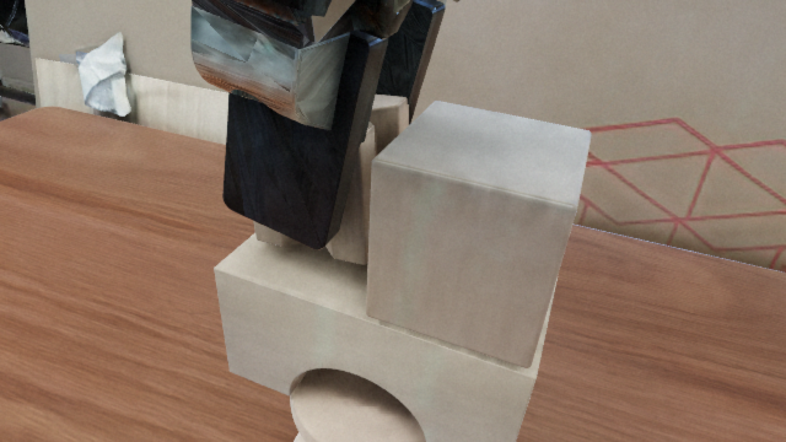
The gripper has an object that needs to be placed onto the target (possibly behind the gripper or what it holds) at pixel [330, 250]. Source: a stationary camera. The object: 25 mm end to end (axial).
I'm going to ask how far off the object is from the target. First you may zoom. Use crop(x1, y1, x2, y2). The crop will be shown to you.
crop(100, 70, 470, 440)
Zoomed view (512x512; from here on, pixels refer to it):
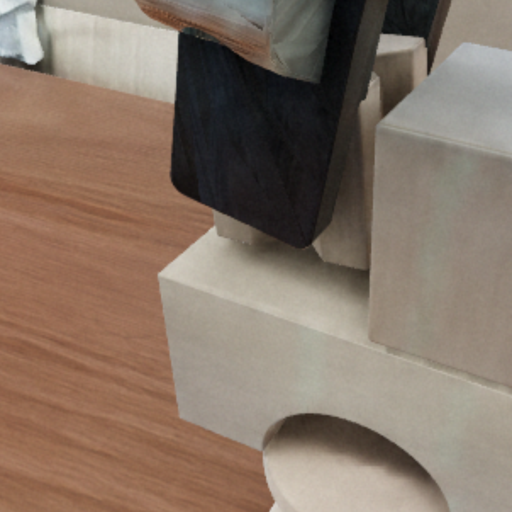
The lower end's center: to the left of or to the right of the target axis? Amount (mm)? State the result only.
1 mm right
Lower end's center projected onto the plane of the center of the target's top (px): (327, 224)
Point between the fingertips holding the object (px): (301, 162)
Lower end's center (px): (328, 212)
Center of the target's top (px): (318, 250)
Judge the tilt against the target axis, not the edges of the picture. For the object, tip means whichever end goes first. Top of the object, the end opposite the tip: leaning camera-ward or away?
Away
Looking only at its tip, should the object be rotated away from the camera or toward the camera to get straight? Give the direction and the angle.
Away from the camera, 3°
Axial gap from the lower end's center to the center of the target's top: 2 mm
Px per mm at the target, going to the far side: 4.1
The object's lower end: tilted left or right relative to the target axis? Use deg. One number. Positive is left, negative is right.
-4
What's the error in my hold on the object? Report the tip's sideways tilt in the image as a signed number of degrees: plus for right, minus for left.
4°
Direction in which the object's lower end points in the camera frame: [0.01, 0.86, 0.51]
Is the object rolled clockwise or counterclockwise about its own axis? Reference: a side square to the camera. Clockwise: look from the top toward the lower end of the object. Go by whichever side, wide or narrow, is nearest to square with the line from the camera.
Clockwise
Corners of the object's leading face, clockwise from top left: (214, 237), (297, 165), (429, 189), (367, 272)
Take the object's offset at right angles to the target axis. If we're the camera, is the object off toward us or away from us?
away from us
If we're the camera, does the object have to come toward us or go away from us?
toward us
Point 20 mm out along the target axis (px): (317, 126)
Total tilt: 5°
